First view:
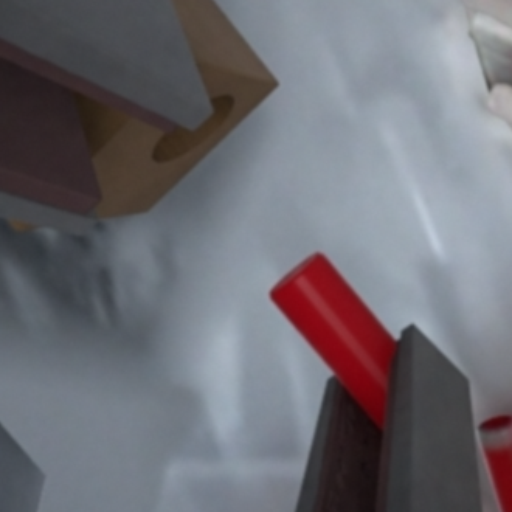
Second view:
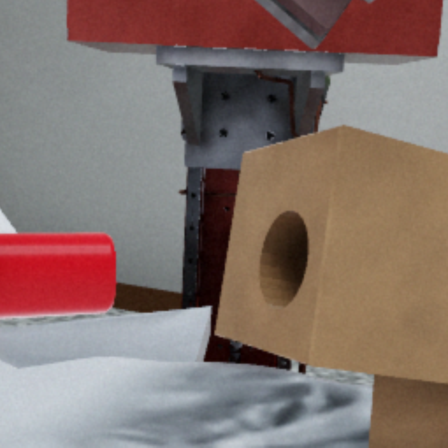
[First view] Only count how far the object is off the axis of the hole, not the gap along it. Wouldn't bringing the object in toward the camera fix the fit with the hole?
Yes
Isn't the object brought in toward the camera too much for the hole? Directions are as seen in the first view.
No
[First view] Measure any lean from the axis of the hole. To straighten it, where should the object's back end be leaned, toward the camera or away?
It should be leaned toward the camera.
